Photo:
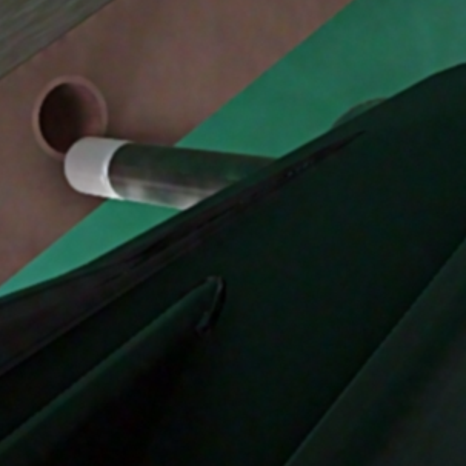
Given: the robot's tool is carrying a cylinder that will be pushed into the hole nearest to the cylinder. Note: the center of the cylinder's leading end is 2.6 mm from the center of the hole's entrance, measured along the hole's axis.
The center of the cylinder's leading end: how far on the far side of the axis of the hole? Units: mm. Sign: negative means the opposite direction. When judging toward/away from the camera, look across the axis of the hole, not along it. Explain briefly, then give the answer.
Leading end at (85, 164), hole at (70, 118)
Gap along the axis ≈ 2.6 mm
Pushed straight in, it lands at (75, 162)
Its miss has a component of 9.9 px away from the camera
Scale that way ≈ 6.45 px/mm
Offset = 9.9 / 6.45 = 1.5 mm
Answer: 1.5
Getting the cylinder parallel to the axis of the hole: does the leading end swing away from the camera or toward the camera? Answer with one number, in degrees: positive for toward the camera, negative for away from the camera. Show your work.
Leading end at (85, 164)
20 mm back along its center line: (179, 177)
If it were straight, that would be at (170, 177)
The difference has a component of 8.4 px away from the camera
At about 6.94 px/mm, that's 8.4 / 6.94 = 1.2 mm
Its back end leans asin(1.2 / 20) = 3° that way, so its leading end points toward the camera
Answer: -3
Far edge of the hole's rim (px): (101, 122)
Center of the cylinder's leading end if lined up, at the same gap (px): (80, 118)
